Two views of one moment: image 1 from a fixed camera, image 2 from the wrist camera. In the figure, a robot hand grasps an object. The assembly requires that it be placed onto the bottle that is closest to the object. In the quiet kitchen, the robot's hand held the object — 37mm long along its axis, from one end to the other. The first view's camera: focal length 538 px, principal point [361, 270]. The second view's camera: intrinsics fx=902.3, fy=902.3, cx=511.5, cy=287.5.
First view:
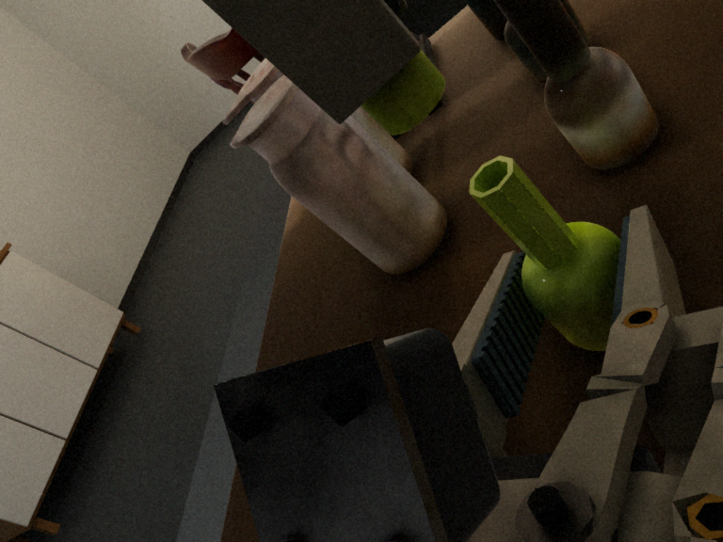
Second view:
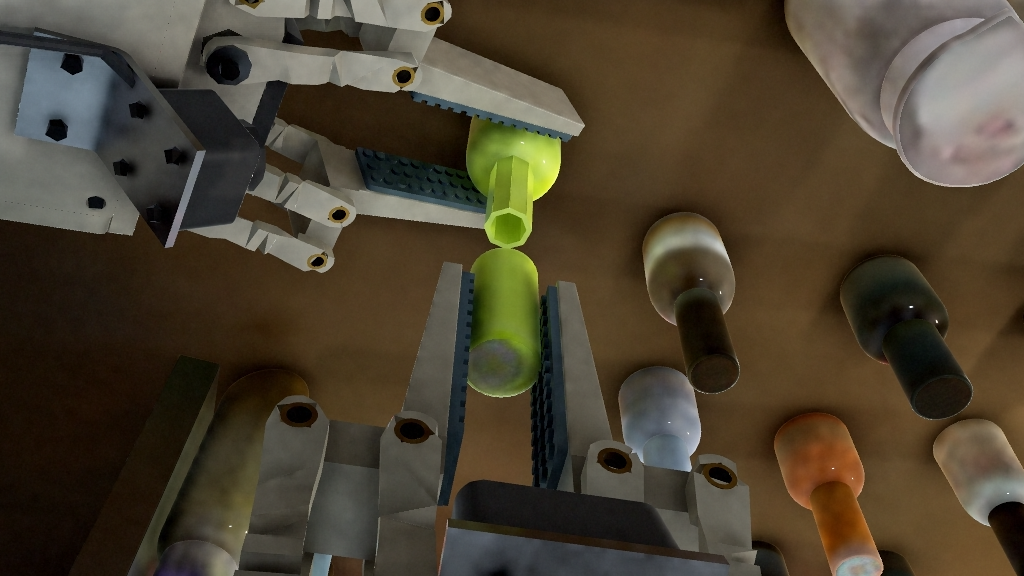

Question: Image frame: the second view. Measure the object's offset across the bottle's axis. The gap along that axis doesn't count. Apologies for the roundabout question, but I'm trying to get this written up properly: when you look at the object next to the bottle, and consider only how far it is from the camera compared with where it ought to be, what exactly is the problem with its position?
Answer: It's too close to the camera
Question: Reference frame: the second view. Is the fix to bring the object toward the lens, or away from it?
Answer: Away from the lens, 2 mm.
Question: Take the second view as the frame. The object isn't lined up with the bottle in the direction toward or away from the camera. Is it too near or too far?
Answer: Too near
